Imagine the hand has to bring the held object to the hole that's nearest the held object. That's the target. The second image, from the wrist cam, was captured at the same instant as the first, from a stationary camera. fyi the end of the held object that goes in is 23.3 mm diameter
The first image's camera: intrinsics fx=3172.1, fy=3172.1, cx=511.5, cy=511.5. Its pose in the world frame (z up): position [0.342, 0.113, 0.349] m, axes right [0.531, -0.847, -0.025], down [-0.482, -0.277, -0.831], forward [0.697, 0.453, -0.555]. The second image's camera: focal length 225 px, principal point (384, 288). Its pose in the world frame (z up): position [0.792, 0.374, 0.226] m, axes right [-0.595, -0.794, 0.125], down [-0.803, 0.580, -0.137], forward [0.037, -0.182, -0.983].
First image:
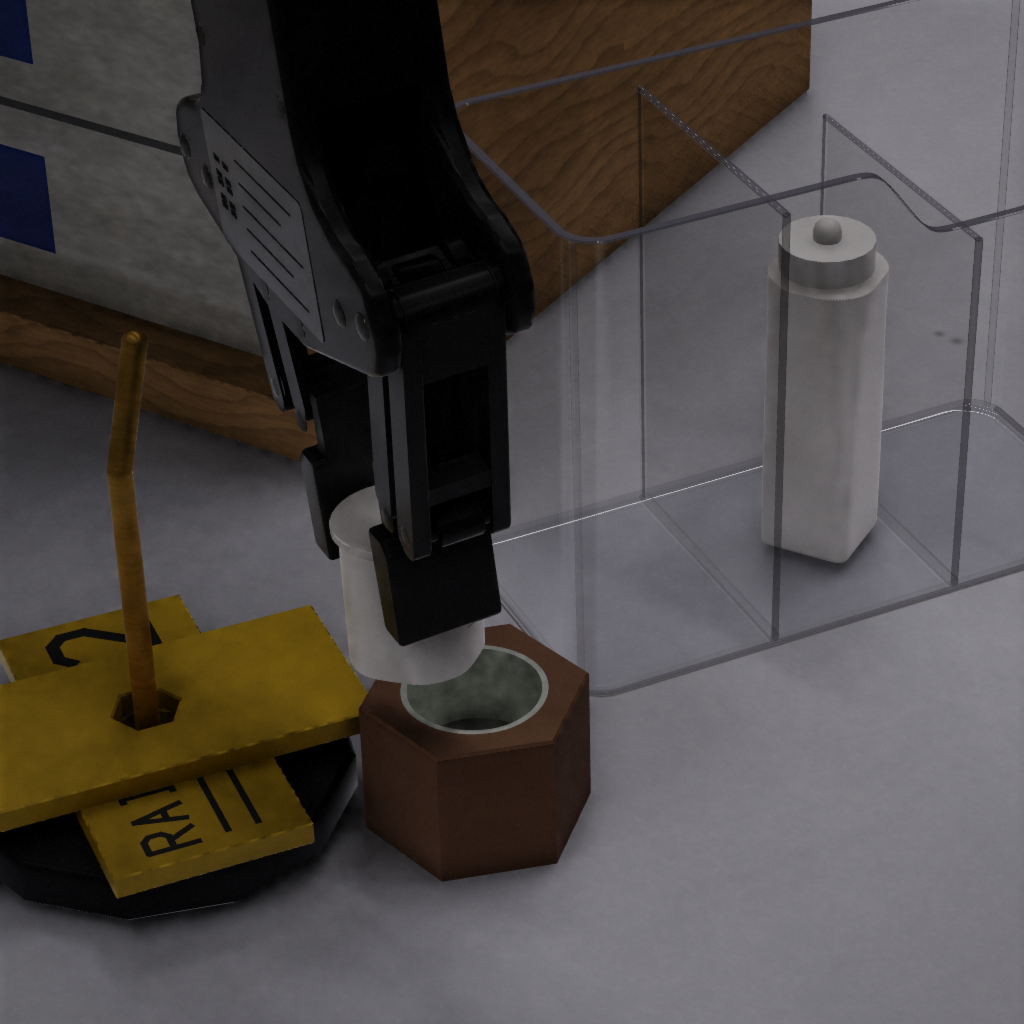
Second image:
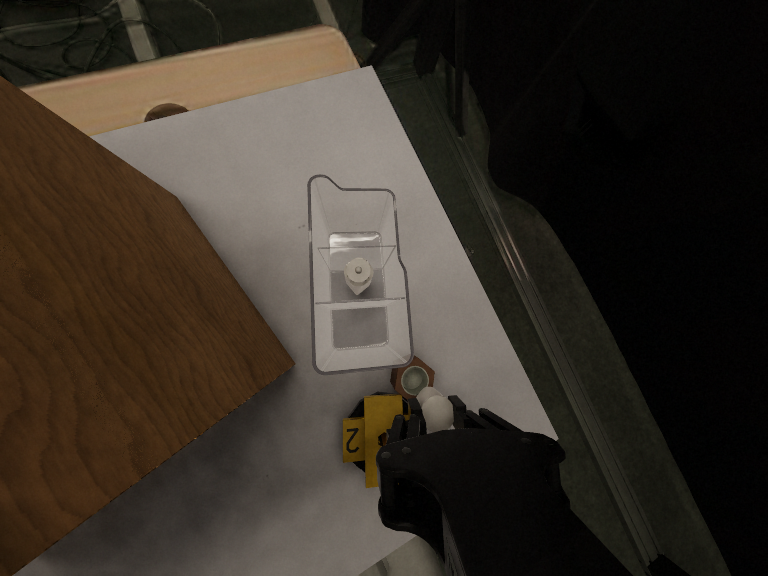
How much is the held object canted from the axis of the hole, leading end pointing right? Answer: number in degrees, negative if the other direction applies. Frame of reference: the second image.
5

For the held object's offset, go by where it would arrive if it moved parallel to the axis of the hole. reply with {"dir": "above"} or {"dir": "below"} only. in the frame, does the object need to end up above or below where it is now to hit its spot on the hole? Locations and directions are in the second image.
{"dir": "above"}

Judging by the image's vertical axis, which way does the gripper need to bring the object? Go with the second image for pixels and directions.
Up
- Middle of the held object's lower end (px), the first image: (417, 649)
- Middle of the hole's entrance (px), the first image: (474, 688)
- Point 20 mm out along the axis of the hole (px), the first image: (470, 596)
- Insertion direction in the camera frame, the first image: [0.02, 0.83, 0.56]
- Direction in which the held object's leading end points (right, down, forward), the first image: [0.06, 0.87, 0.49]
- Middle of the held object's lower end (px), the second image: (429, 401)
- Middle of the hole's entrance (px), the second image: (415, 380)
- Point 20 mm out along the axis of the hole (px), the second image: (421, 386)
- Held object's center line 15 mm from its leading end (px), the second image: (433, 408)
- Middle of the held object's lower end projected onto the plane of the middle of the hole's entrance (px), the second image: (423, 394)
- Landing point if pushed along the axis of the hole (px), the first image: (421, 729)

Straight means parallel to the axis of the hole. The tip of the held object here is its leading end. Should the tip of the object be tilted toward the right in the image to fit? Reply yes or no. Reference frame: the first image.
no

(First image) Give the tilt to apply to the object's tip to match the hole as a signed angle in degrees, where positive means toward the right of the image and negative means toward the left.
-2°

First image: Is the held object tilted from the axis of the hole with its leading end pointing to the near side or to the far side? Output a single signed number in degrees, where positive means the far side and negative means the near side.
-5

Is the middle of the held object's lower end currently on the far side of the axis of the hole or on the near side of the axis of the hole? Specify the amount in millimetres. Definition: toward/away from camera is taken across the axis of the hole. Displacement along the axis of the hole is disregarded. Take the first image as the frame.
11.1 mm to the near side

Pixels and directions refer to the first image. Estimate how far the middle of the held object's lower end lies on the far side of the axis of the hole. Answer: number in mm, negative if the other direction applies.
-11.1
